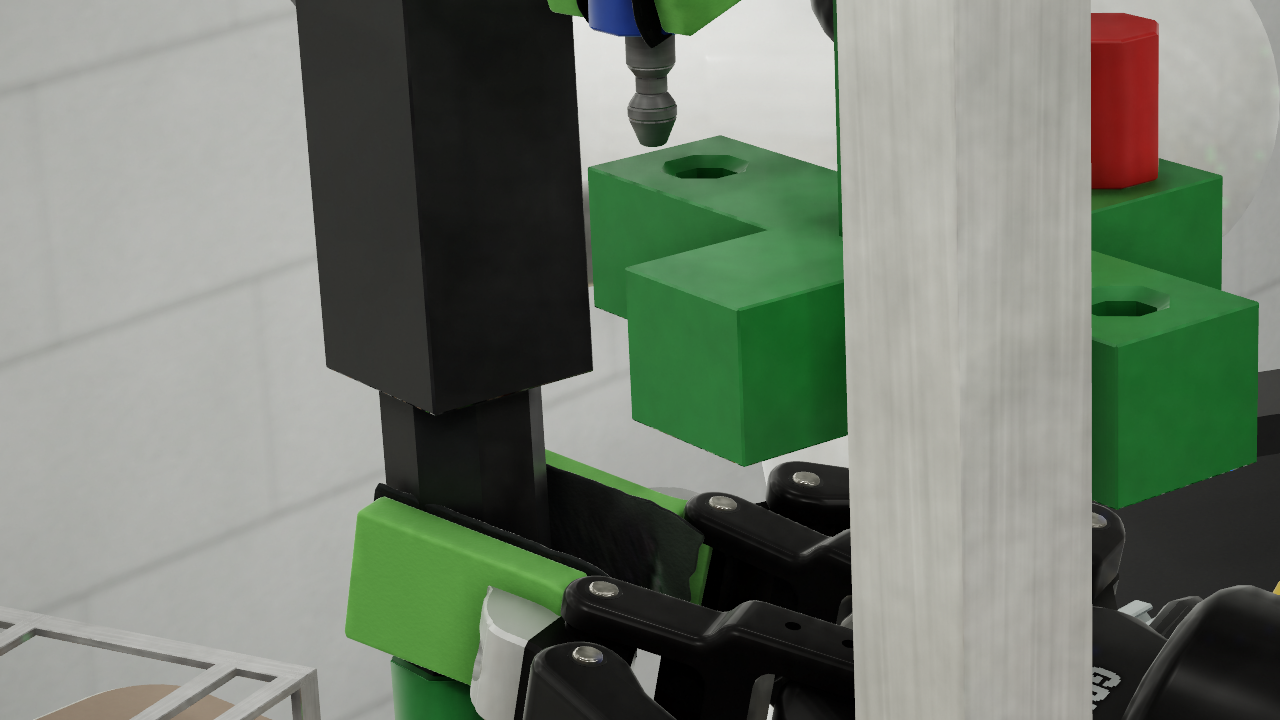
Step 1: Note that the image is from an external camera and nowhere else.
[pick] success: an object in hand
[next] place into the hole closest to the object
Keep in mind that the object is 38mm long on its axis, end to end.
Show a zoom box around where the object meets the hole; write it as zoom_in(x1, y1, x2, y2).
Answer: zoom_in(480, 0, 810, 330)
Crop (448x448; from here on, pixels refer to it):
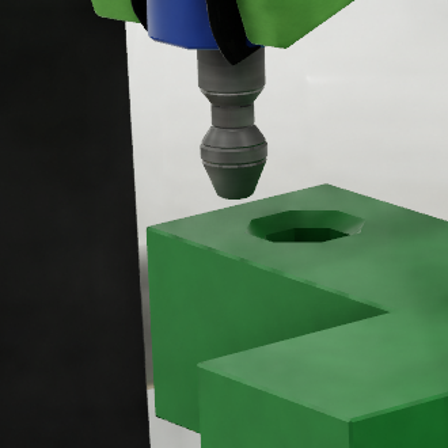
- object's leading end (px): [235, 196]
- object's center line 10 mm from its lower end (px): [232, 101]
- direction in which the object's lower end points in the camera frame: [0.03, 0.96, 0.29]
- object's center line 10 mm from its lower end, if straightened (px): [231, 102]
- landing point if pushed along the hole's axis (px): [236, 227]
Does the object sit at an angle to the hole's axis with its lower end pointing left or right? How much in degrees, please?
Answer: 1° left
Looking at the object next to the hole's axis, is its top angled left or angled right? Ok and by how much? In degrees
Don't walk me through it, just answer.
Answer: 1° right
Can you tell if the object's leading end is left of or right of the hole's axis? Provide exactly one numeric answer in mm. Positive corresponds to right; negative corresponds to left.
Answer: -7
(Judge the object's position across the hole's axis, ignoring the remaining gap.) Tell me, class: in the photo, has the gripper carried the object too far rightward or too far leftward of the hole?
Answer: It has carried it too far leftward.
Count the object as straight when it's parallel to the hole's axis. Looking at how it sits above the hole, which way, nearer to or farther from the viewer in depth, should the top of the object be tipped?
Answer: Toward the viewer
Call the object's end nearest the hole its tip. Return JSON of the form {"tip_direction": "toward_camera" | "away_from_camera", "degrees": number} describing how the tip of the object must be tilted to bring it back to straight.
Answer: {"tip_direction": "away_from_camera", "degrees": 2}
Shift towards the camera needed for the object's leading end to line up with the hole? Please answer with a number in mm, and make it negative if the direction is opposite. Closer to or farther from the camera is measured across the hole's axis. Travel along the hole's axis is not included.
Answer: 1
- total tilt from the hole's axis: 2°
